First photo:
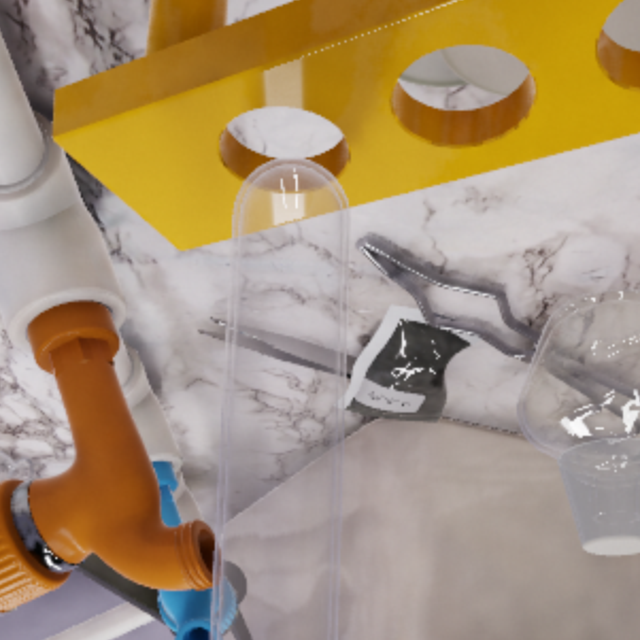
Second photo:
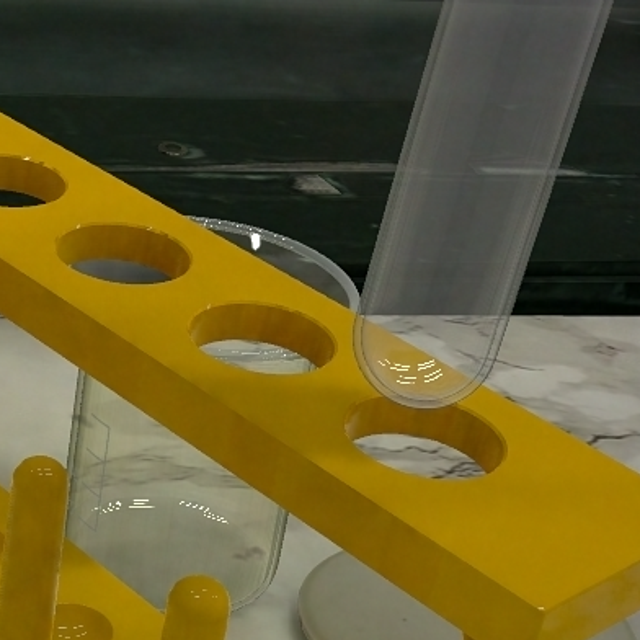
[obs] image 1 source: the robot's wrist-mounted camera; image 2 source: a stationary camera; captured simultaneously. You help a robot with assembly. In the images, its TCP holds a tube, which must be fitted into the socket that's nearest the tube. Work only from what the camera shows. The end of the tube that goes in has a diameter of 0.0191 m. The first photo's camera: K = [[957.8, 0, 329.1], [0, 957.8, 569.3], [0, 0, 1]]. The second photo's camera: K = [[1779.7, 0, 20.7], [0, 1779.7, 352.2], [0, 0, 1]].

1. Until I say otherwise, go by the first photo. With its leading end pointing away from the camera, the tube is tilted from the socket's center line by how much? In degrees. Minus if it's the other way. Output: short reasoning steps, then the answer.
If it were straight, the tube would be seen about 54° from end-on
It's seen about 58° from end-on
Its tail end leans 58 - 54 = 4° away from the camera, so its leading end points towards the camera
=> -4
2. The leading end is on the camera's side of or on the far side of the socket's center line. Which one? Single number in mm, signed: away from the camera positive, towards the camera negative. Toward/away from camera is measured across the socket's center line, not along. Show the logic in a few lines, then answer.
The first photo: leading end at (294, 166), socket at (284, 153)
The second photo: leading end at (406, 398), socket at (424, 434)
Let g be the gap along the axis, d the offset away from the first photo's camera, and s the offset to the right in the first photo
s ≈ 1.8 mm
In the first photo it looks 2.0 mm out along the axis: 0.81 g + 0.59 d = 2.0
In the second photo it looks -3.4 mm across the axis (right is positive): 0.9 d - 0.44 s = -3.4
Solving: g = 4.6 mm, d = -2.9 mm
=> -2.9
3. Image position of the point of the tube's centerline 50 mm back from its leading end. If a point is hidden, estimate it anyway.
(281, 456)
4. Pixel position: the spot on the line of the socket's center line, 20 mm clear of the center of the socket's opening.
(279, 258)
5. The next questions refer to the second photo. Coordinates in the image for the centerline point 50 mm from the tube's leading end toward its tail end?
(510, 57)
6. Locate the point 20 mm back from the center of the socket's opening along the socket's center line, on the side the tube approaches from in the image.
(454, 307)
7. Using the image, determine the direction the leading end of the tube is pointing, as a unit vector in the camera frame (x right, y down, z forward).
[-0.16, 0.87, 0.47]
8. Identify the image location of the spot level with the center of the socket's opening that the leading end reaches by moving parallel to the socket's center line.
(400, 427)
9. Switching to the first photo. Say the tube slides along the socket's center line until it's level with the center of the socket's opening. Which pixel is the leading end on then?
(295, 142)
